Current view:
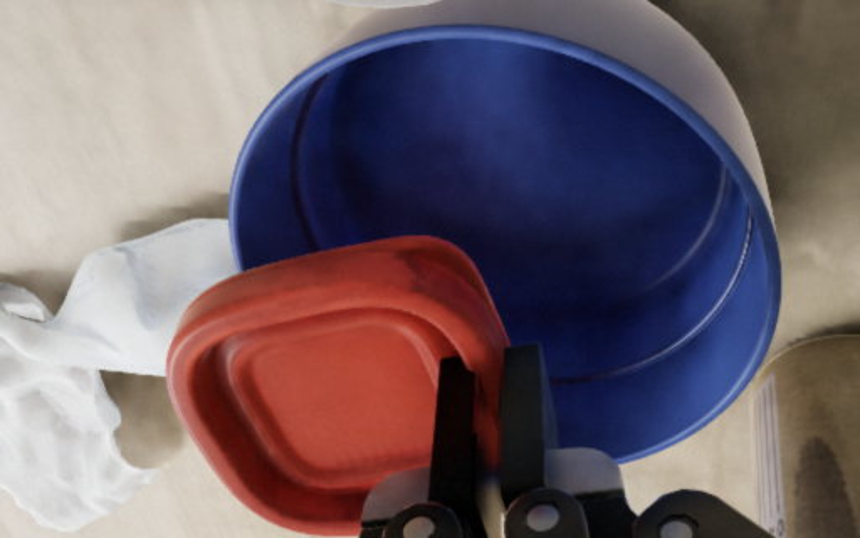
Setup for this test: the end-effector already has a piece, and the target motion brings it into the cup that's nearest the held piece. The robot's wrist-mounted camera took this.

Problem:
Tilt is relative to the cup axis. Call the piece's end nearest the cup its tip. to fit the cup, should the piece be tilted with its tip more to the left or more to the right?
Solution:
right
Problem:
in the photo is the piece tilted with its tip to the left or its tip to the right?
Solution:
left
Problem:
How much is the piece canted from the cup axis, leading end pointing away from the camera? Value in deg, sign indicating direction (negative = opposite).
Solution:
7
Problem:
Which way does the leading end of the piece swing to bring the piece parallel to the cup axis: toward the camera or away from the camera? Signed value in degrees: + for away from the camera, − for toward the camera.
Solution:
-7
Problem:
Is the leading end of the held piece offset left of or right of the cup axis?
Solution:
Left
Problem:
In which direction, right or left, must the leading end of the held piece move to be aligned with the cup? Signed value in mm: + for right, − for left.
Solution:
16.3
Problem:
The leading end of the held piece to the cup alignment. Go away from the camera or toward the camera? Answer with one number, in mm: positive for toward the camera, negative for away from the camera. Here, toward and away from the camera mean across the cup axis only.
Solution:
25.6
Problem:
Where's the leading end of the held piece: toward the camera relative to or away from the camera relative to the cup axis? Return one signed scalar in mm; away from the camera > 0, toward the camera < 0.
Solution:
25.6
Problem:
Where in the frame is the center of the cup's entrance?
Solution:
(484,291)
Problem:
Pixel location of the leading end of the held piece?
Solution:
(359,383)
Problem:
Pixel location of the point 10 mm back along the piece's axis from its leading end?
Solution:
(352,418)
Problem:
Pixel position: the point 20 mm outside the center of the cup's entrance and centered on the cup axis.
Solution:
(460,362)
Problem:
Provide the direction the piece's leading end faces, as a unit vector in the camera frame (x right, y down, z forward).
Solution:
[0.07, -0.57, 0.82]
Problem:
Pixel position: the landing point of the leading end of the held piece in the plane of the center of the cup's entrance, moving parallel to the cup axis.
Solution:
(376,345)
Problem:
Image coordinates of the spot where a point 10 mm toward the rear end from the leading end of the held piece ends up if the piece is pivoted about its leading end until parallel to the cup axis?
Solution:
(343,420)
